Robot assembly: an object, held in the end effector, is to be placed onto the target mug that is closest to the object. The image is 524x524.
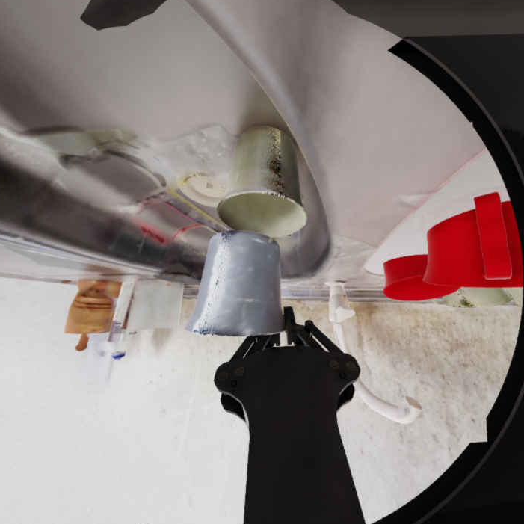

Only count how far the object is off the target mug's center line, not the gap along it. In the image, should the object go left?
No

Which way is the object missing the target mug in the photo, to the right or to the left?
It's missing it to the left.

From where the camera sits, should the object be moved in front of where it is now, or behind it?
in front

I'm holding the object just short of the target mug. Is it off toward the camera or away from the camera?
It's off away from the camera.

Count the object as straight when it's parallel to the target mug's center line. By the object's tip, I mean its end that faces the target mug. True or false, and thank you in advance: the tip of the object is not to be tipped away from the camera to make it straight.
False
